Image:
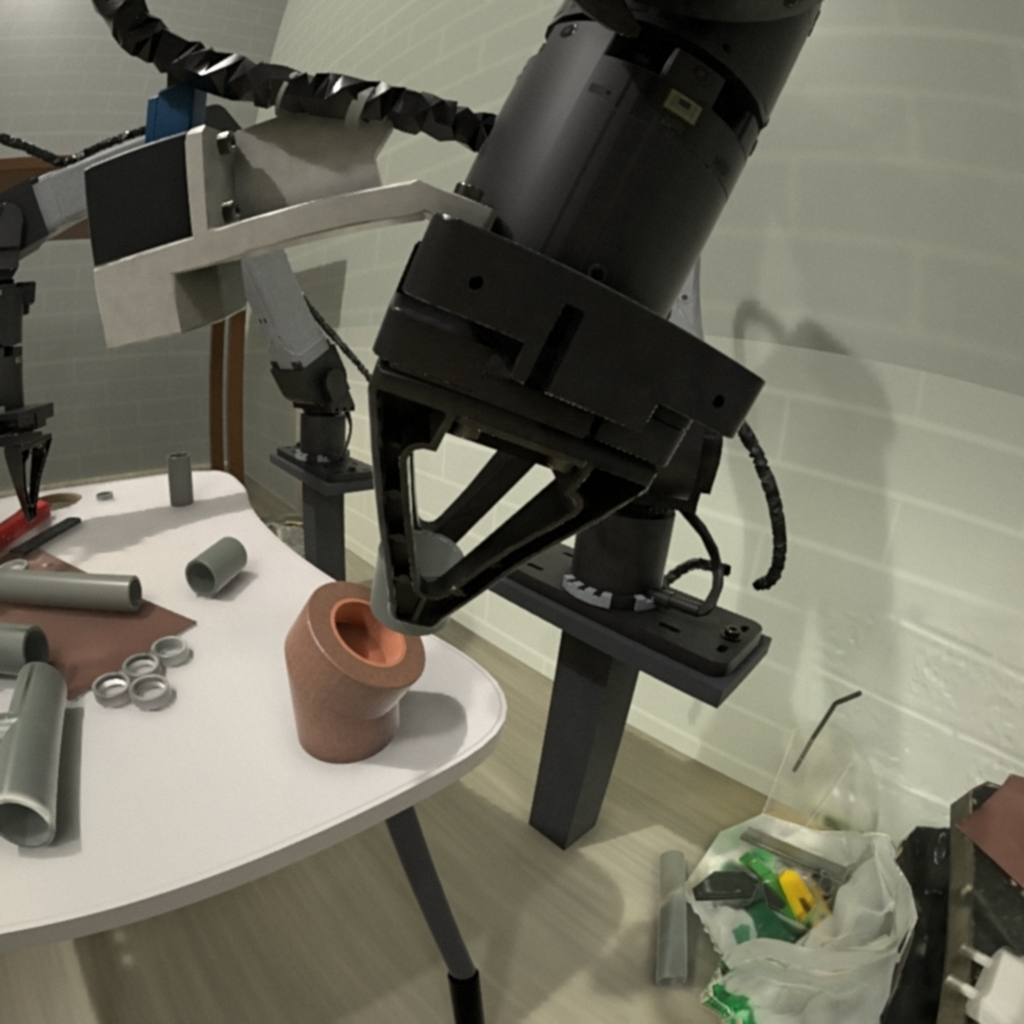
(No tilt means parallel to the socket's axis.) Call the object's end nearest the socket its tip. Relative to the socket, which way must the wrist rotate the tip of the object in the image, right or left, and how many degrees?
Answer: Left, 20 degrees

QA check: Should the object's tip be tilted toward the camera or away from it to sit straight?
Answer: The tip should be tilted 10° toward the camera.

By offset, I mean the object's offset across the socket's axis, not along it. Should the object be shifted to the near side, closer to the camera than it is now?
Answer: No

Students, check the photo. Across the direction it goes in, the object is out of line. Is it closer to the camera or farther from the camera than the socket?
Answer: Closer

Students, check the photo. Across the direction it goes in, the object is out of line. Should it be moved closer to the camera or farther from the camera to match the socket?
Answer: Farther
